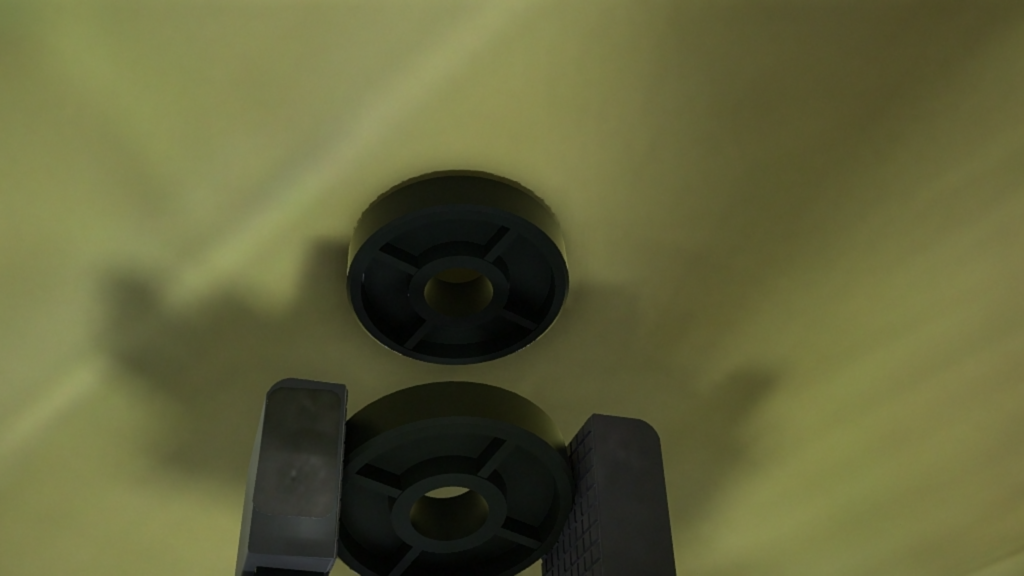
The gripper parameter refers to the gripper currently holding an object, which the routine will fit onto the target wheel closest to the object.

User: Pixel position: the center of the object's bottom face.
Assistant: (445, 471)

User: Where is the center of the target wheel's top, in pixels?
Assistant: (458, 293)

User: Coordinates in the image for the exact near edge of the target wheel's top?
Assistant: (456, 205)

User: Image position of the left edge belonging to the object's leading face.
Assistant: (320, 481)

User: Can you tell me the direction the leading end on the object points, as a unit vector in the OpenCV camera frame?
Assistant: [-0.12, -0.59, 0.80]

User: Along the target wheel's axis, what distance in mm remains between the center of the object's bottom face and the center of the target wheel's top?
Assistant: 22.1 mm

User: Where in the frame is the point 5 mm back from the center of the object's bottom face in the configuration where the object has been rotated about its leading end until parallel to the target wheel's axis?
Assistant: (445, 510)

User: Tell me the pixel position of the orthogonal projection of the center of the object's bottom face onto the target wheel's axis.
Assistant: (464, 439)

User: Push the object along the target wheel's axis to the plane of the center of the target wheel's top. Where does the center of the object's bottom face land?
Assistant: (442, 325)

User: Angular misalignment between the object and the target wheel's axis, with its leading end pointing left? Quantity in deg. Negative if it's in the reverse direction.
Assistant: 3

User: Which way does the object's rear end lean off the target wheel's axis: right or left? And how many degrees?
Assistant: 3° right

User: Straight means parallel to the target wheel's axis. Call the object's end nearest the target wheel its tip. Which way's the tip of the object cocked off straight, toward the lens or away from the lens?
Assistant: Away

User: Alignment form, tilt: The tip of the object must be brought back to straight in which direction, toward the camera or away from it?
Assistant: The tip must be brought back 8° toward the camera.

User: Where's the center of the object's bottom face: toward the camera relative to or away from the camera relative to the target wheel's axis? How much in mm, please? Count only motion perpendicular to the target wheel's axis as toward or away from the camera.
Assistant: 5.5 mm away

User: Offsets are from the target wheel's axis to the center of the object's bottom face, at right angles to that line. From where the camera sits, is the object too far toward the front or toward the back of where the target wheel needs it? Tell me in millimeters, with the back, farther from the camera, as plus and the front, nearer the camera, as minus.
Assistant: +5.5 mm
